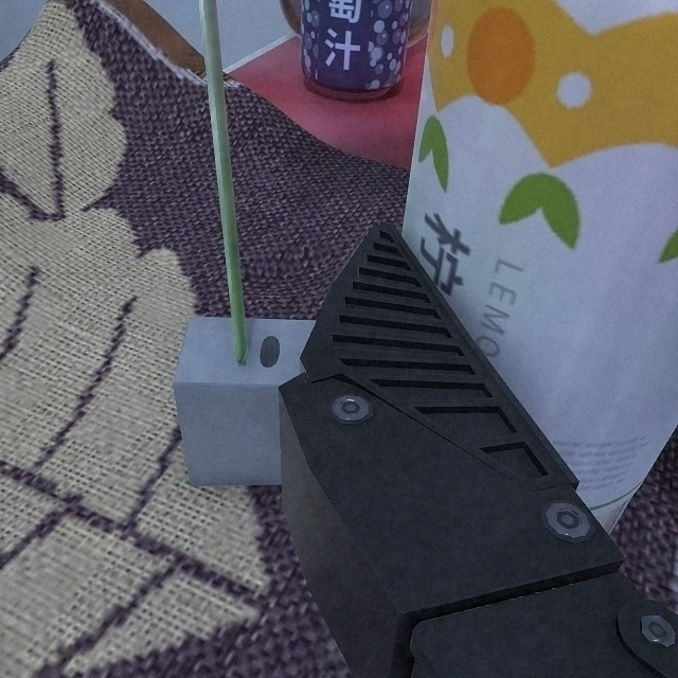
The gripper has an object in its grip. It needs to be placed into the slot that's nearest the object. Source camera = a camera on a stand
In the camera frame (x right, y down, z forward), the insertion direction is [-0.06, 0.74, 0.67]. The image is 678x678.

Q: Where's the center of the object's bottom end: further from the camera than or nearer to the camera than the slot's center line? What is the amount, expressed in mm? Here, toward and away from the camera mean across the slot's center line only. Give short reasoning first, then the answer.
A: Bottom at (242, 353), slot at (270, 351)
Gap along the axis ≈ 0.9 mm
Pushed straight in, it lands at (242, 356)
Its miss has a component of 3.6 px nearer to the camera
Scale that way ≈ 2.93 px/mm
Offset = 3.6 / 2.93 = 1.2 mm
So: 1.2 mm nearer
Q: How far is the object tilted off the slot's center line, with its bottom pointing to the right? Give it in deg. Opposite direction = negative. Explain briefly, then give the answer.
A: Bottom at (242, 353)
50 mm back along its center line: (221, 134)
If it were straight, that would be at (229, 152)
The difference has a component of 8.8 px to the left
At about 5.48 px/mm, that's 8.8 / 5.48 = 1.6 mm
Its top leans asin(1.6 / 50) = 2° that way, so its bottom points to the right
So: 2
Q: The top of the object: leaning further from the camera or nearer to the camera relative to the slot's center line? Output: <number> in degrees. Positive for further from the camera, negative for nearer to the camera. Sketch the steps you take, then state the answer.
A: Bottom at (242, 353)
50 mm back along its center line: (221, 134)
If it were straight, that would be at (229, 152)
The difference has a component of 23.0 px further from the camera
At about 2.39 px/mm, that's 23.0 / 2.39 = 9.6 mm
Its top leans asin(9.6 / 50) = 11° that way, so its bottom points nearer to the camera
So: 11
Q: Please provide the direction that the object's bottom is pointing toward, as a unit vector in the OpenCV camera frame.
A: [0.00, 0.85, 0.52]
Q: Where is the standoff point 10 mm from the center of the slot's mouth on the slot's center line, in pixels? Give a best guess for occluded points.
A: (269, 319)
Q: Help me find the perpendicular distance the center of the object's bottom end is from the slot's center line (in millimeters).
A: 6.7
